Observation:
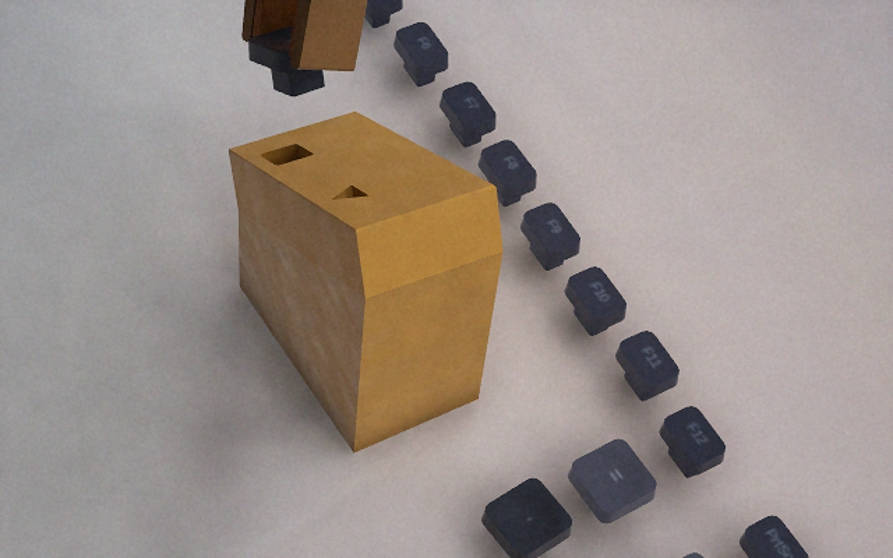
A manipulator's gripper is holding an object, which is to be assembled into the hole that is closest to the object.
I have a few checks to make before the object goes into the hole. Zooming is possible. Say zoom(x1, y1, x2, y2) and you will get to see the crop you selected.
zoom(210, 60, 380, 230)
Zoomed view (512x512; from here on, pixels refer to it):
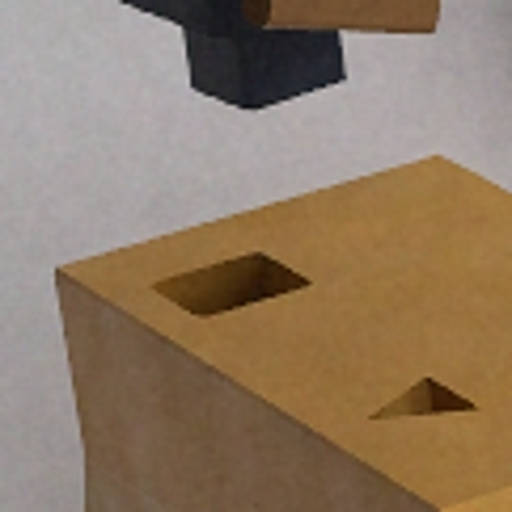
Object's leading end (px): [268, 83]
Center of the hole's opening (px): [230, 284]
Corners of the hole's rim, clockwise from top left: [144, 285], [259, 250], [316, 284], [200, 319]
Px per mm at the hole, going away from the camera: 4.7
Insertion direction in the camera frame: [0.11, 0.90, 0.42]
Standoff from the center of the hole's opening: 17.3 mm
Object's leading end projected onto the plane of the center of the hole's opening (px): [301, 303]
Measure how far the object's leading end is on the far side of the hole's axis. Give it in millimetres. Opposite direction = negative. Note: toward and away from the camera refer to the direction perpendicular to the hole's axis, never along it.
-6.1
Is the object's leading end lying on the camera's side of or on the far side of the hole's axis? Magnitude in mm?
6.1 mm to the camera's side
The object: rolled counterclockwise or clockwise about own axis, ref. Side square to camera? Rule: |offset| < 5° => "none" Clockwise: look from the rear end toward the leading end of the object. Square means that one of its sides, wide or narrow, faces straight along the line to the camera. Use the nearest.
Counterclockwise
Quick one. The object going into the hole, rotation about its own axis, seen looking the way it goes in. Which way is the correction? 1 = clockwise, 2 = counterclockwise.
1
